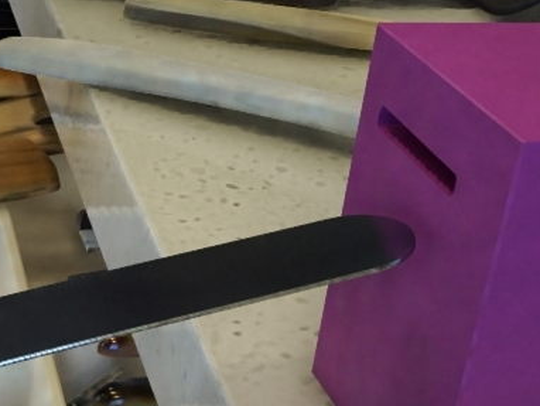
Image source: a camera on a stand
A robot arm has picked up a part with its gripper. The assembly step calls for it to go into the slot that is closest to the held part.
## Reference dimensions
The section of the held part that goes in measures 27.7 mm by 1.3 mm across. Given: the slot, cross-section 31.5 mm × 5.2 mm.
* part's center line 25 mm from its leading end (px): [279, 261]

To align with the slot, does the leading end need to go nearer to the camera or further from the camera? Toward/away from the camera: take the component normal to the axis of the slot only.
further
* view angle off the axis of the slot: 60.3°
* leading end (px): [409, 229]

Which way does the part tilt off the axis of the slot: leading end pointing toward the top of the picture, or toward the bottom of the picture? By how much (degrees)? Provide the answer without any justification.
up, 9.7°

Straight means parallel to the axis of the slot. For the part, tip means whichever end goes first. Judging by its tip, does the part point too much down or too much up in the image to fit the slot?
up

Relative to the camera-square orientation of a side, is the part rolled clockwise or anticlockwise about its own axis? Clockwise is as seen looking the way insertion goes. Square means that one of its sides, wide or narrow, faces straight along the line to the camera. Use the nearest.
clockwise
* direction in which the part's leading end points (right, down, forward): [0.95, -0.22, 0.22]

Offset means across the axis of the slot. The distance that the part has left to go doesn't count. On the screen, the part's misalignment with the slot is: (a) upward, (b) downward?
(b) downward
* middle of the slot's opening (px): [414, 149]

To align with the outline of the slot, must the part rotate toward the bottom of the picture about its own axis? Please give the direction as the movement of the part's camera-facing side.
yes

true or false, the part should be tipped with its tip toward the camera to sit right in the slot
false

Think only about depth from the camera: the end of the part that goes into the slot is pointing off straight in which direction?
Toward the camera
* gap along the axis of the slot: 0.65 cm
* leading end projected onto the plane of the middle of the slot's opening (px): [440, 227]
